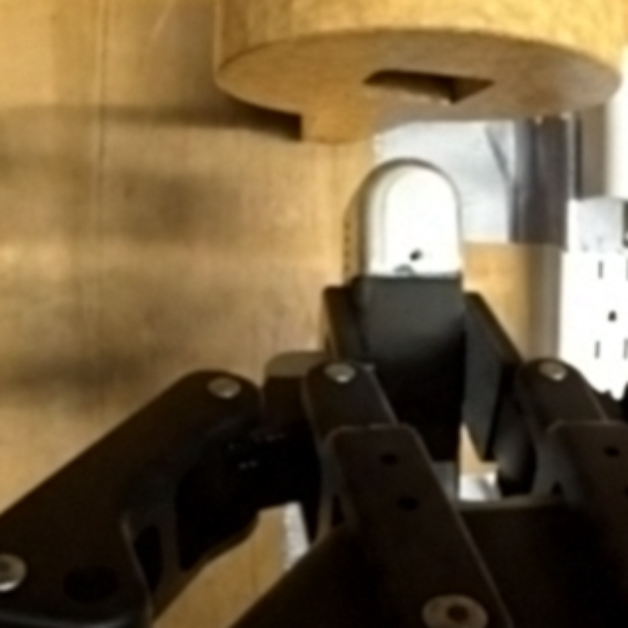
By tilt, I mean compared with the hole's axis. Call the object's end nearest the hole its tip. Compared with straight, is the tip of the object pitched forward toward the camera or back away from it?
The tip is pitched back away from the camera.
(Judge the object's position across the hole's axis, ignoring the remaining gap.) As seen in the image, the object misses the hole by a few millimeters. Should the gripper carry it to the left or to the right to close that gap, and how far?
To the right, 4.3 mm
